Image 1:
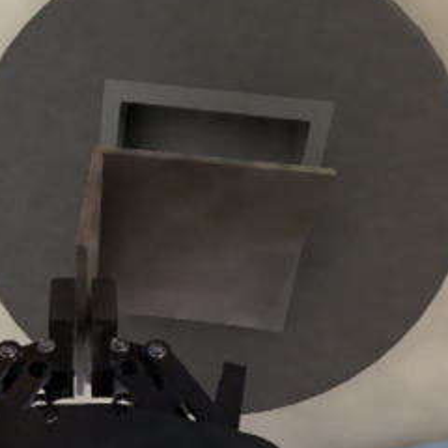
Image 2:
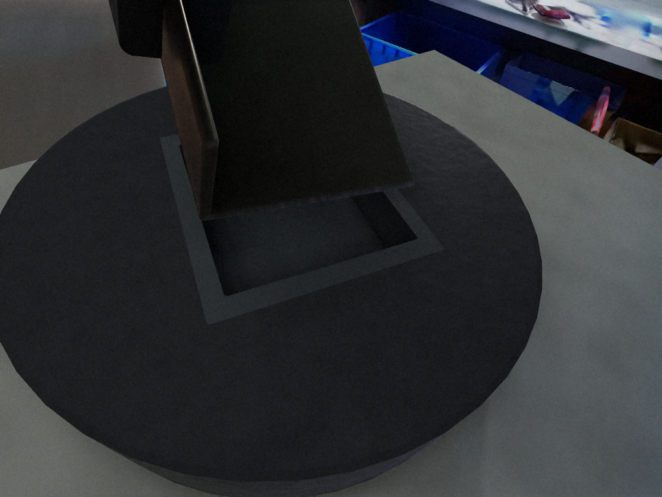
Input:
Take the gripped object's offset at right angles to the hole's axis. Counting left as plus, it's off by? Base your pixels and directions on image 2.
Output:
2 mm

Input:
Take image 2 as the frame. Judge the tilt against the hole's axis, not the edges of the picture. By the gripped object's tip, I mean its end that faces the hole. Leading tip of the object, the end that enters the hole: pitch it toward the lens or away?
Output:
Toward the lens

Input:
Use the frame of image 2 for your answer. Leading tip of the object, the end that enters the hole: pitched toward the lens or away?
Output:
Away

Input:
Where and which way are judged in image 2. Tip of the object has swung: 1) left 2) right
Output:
1

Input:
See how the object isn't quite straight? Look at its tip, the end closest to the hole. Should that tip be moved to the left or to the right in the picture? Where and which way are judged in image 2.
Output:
Right

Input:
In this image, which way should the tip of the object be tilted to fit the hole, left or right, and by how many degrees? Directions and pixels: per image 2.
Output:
Right, 13 degrees
